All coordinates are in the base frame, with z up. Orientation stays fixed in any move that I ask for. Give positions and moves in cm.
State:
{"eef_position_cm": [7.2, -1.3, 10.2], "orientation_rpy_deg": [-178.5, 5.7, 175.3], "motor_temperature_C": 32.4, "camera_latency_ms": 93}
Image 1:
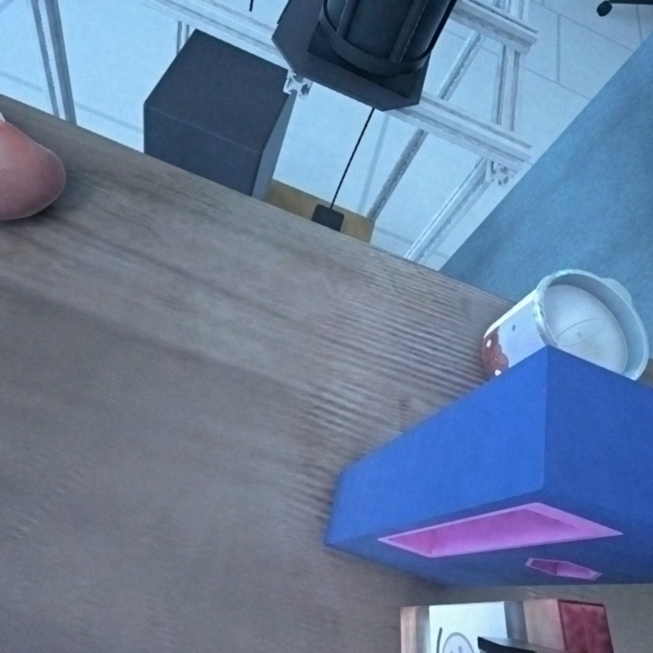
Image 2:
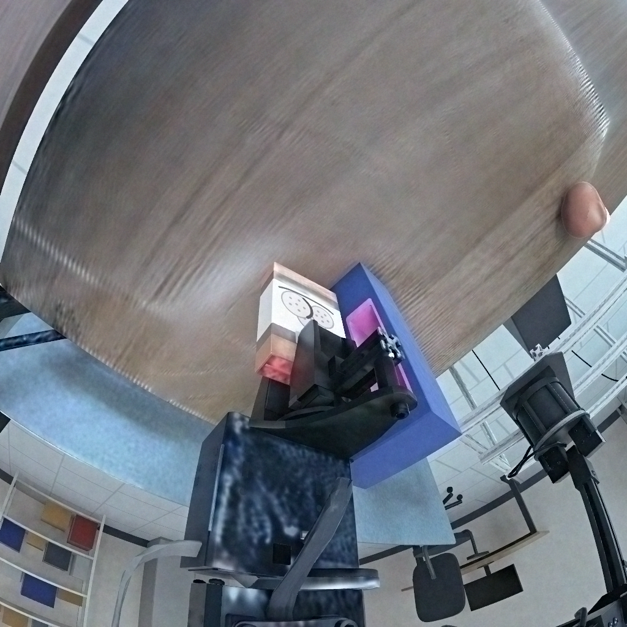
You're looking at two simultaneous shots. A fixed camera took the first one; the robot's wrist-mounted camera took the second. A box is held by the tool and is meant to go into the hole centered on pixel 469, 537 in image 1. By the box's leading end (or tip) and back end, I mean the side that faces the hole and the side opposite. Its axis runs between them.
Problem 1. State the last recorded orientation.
[-178.5, 5.7, 175.3]

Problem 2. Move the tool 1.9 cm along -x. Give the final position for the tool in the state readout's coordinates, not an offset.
[5.3, -1.3, 10.2]
